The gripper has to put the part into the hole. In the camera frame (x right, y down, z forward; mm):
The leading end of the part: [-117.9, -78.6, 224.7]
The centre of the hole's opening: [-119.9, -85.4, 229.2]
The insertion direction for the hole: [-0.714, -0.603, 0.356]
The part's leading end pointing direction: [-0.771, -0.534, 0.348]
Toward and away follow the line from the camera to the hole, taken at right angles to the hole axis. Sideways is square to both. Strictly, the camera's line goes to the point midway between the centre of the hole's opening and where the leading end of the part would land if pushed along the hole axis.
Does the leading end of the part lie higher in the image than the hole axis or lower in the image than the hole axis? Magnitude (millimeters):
lower, 4 mm

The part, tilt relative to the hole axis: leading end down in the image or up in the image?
down

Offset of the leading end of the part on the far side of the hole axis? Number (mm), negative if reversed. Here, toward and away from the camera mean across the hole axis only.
-2
